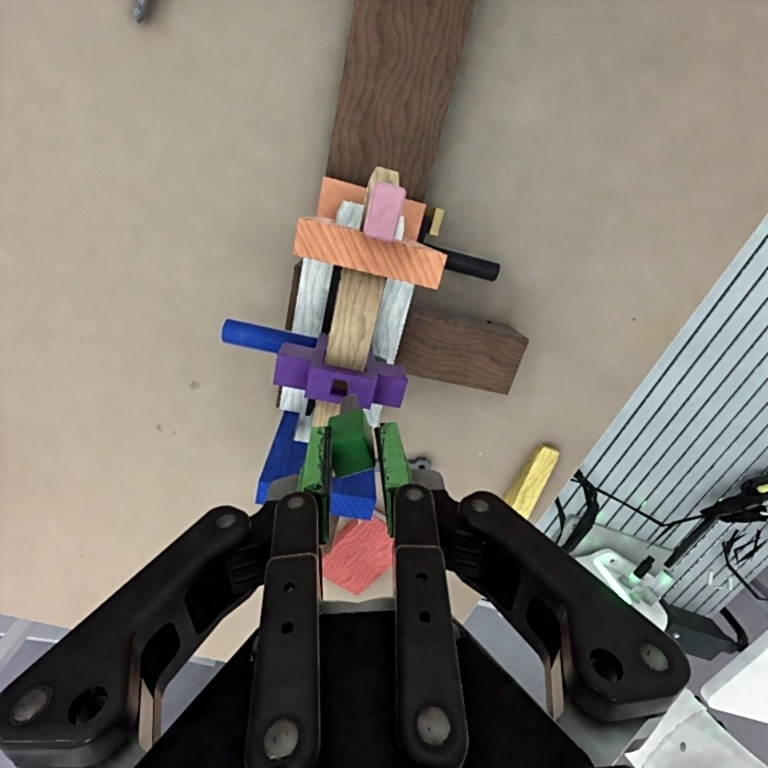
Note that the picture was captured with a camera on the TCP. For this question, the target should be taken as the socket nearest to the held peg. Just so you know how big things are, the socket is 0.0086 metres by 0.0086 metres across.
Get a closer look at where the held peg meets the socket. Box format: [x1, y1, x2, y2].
[290, 330, 390, 430]
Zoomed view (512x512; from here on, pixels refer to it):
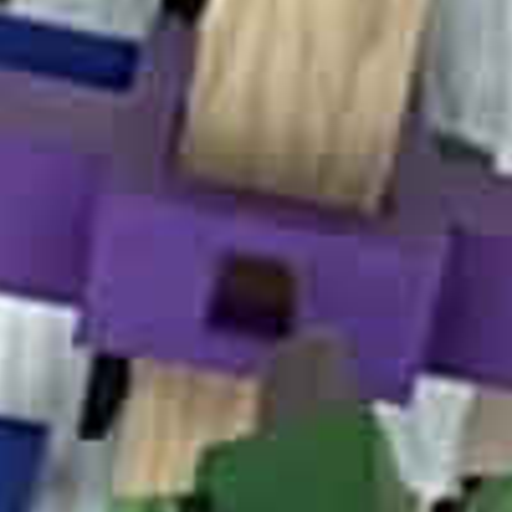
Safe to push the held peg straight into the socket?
No. Twist the held peg 30 deg clockwise, as seen from its tail end. Shift the held peg 5.7 mm left and 2.0 mm away from the camera. Then slide it straight in.
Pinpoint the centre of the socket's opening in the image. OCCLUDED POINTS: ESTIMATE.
(259, 301)
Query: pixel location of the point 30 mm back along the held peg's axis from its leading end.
(310, 509)
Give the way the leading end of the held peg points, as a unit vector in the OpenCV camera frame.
[-0.07, -0.38, 0.92]
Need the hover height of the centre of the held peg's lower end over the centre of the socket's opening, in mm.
16.9 mm
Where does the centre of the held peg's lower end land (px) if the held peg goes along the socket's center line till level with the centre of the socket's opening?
(315, 287)
